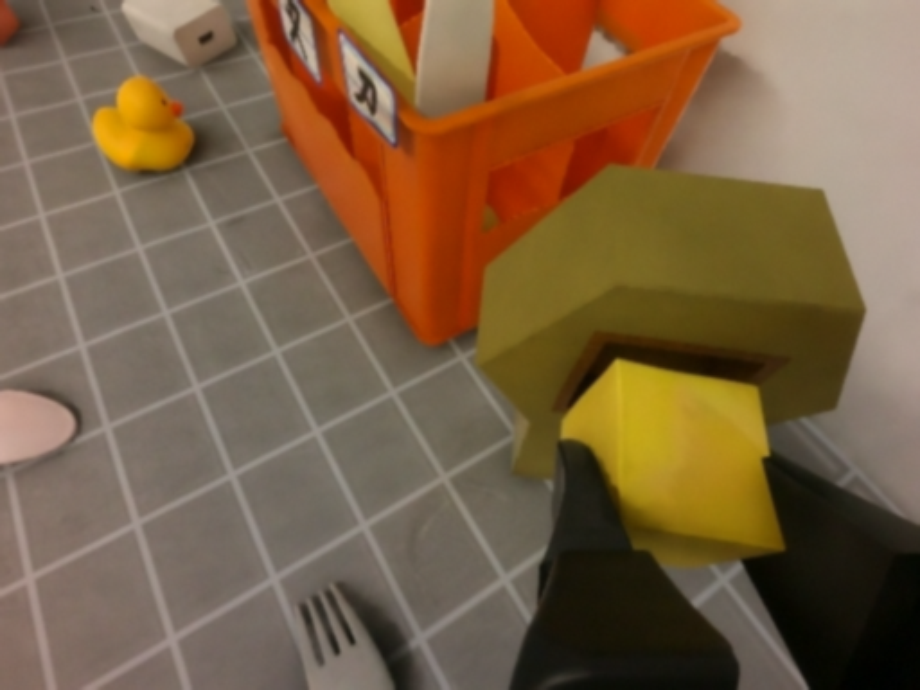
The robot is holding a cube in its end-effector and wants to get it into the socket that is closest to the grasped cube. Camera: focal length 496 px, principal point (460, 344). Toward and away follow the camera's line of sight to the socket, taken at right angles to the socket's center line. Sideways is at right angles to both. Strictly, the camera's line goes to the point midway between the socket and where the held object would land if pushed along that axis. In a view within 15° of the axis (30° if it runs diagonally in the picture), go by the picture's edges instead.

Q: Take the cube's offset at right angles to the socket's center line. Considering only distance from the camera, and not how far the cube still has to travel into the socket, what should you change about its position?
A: Move it farther from the camera
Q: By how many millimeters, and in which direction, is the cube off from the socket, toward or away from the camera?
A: 8.4 mm toward the camera
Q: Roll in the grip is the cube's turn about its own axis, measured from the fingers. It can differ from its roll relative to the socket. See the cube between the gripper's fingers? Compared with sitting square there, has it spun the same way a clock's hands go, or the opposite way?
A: It has spun the same way as a clock's hands, by 9°.
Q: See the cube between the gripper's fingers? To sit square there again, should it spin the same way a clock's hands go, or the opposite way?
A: It should spin the opposite way to a clock's hands, by 9°.
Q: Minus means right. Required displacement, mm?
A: -1.6 mm
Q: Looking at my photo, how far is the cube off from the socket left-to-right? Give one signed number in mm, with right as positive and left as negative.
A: -1.6 mm
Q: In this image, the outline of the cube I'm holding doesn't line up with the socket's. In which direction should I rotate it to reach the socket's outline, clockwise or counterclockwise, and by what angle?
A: Counterclockwise, 7°.
